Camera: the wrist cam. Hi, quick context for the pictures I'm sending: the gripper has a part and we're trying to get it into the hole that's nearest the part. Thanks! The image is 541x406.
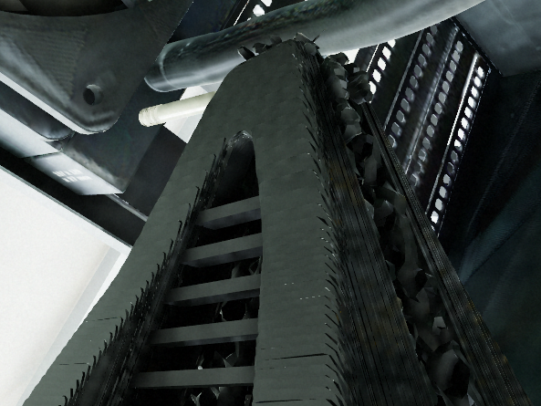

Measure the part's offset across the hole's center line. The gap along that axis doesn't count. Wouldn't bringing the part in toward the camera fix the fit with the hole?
Yes
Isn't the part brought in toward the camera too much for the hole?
No
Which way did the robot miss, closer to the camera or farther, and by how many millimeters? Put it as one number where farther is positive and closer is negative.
+2 mm
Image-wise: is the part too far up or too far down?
Too far down
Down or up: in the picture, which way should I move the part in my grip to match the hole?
up
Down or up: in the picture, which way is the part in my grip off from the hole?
down
